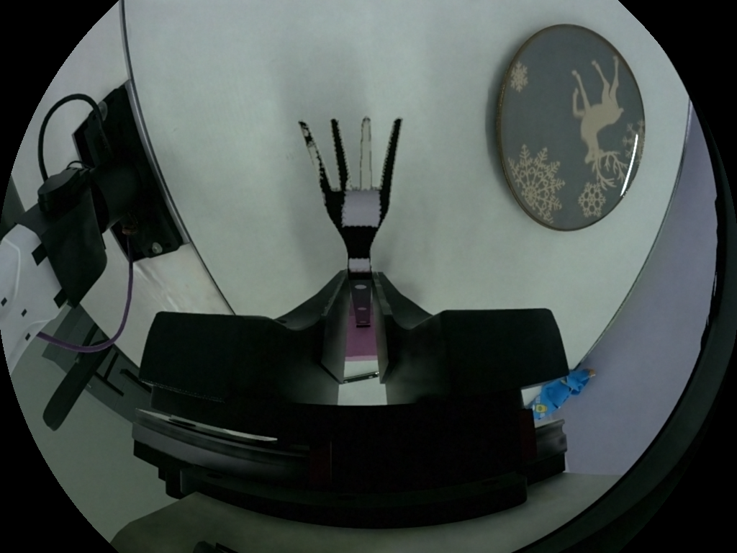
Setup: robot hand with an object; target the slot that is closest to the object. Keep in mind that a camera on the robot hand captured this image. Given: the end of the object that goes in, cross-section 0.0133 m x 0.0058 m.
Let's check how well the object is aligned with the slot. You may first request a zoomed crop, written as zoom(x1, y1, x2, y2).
zoom(310, 250, 410, 350)
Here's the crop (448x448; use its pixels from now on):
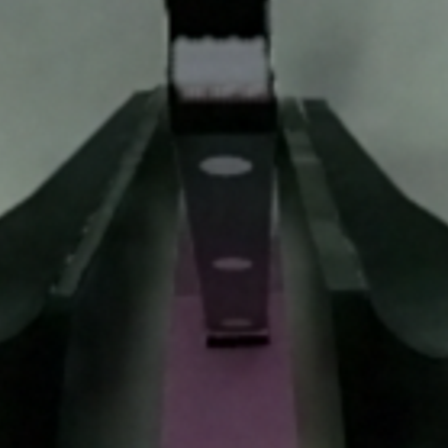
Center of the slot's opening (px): (236, 331)
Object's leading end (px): (237, 322)
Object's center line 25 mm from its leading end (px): (235, 294)
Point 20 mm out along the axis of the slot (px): (233, 304)
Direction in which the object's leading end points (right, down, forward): [-0.01, 0.38, 0.92]

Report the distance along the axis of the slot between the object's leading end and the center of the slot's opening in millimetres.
Unclear from this far: roughly 0 to 10 mm. A closer look would settle it.
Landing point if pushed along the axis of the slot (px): (237, 323)
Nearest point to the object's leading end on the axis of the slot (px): (235, 330)

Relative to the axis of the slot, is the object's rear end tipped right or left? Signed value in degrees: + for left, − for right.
-1

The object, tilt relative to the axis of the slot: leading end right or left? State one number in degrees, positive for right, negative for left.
-1

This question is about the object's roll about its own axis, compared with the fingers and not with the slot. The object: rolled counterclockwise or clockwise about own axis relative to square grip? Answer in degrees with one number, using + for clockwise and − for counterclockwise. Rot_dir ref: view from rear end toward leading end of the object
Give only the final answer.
0

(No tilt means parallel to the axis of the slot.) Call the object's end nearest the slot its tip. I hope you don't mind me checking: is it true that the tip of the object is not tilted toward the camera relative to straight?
Yes

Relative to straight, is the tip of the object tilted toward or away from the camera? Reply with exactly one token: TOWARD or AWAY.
AWAY

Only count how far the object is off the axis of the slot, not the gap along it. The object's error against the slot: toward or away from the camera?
Away

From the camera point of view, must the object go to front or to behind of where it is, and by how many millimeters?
To front, 1.7 mm
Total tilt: 3°
